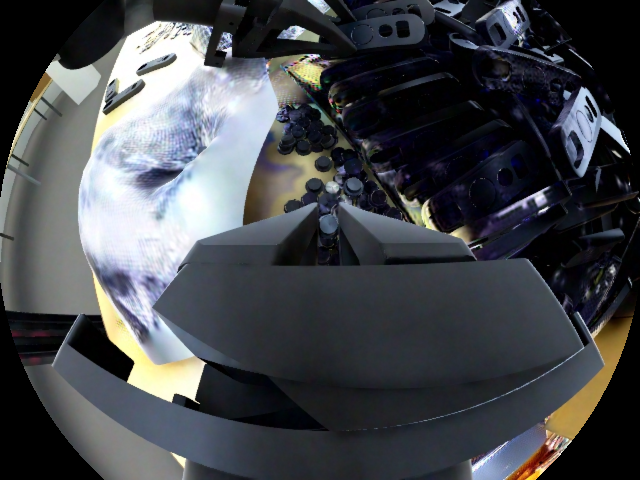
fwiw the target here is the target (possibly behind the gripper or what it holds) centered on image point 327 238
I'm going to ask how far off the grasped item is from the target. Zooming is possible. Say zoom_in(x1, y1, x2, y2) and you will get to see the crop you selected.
zoom_in(290, 200, 390, 300)
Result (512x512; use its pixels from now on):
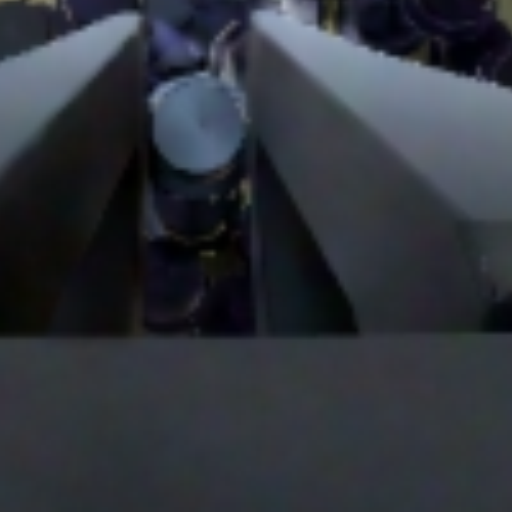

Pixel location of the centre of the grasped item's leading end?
(197, 139)

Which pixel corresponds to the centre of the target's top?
(192, 196)

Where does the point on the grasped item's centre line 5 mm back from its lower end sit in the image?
(197, 127)

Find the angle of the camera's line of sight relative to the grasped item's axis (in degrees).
14

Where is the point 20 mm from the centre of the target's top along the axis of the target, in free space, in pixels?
(195, 149)

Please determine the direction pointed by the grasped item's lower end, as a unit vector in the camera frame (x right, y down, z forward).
[0.03, 0.19, 0.98]

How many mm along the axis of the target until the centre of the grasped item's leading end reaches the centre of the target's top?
Hard to tell from nearly end-on: roughly 9 to 24 mm. A side view would settle it.

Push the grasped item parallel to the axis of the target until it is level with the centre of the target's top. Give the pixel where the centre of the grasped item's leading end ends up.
(194, 183)

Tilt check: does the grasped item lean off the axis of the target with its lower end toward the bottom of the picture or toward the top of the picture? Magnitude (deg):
Hard to tell from this view: probably between 26° up and 3° down. A closer look or another angle would help.

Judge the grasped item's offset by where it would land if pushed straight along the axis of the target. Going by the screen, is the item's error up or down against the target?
The error is up on the screen.

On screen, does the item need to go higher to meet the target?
No
